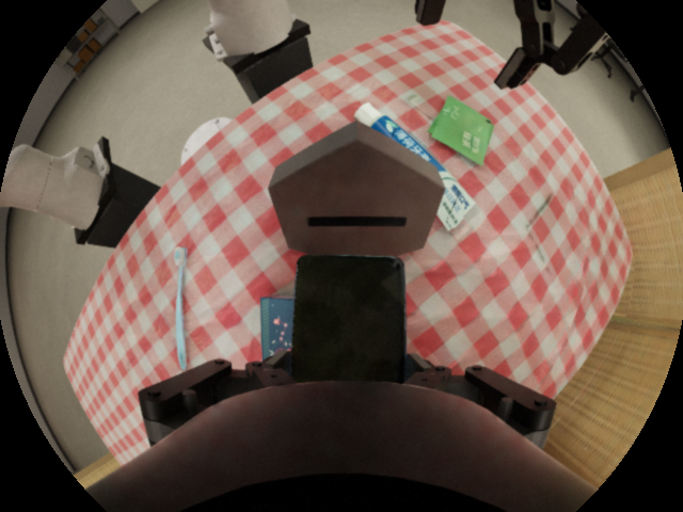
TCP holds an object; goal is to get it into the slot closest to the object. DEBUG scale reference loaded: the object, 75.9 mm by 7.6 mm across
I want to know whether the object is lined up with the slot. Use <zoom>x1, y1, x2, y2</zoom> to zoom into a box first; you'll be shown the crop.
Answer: <zoom>210, 180, 430, 400</zoom>
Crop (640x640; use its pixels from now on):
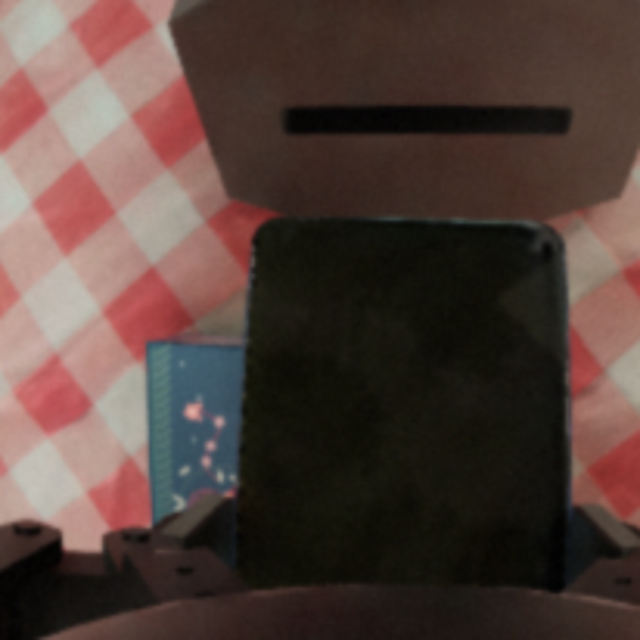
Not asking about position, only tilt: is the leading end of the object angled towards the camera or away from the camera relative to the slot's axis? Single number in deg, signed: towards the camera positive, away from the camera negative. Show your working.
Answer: If it were straight, the object would be seen about 56° from end-on
It's seen about 68° from end-on
Its tail end leans 68 - 56 = 12° away from the camera, so its leading end points towards the camera
Answer: 12
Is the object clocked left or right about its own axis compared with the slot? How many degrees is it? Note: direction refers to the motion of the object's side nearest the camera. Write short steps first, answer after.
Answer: Across its leading end, its midline runs from [267, 218] to [548, 223]
Matched to the slot, that would run from [268, 219] to [548, 222]
So it's rolled about 1° right
Answer: Right, 1 deg
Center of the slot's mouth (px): [426, 120]
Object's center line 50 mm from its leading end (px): [404, 429]
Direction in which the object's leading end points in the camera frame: [0.03, -0.93, 0.37]
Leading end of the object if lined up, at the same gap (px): [428, 220]
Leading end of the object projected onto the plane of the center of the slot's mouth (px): [408, 120]
